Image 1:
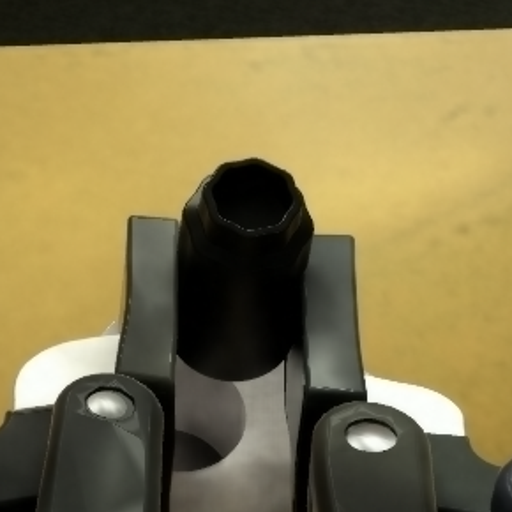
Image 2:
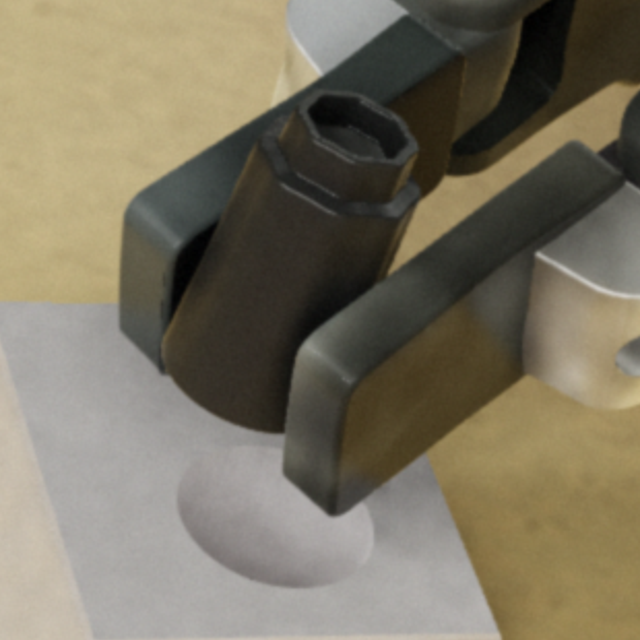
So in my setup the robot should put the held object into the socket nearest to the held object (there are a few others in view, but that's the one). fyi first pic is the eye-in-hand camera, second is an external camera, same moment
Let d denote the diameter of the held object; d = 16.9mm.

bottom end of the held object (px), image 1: (230, 326)
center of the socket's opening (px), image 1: (176, 412)
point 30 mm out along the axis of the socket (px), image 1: (196, 268)
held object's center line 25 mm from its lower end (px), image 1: (248, 216)
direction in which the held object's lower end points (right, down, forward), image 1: [-0.07, 0.58, 0.81]
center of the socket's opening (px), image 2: (275, 515)
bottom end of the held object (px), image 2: (246, 376)
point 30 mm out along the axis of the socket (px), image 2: (356, 280)
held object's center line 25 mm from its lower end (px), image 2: (341, 163)
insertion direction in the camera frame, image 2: [-0.21, 0.73, 0.65]
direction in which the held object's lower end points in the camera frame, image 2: [-0.31, 0.76, 0.57]
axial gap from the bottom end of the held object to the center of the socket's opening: 0.0152 m
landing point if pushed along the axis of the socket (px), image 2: (208, 492)
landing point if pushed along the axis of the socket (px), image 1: (218, 395)
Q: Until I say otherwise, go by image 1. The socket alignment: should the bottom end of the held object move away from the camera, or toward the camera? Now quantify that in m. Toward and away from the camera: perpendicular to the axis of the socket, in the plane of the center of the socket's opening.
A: toward, 0.0040 m
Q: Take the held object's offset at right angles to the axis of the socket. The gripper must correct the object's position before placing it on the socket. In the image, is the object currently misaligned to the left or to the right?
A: To the right
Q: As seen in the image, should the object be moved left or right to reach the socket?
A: Left
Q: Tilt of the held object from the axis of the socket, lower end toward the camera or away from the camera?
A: away
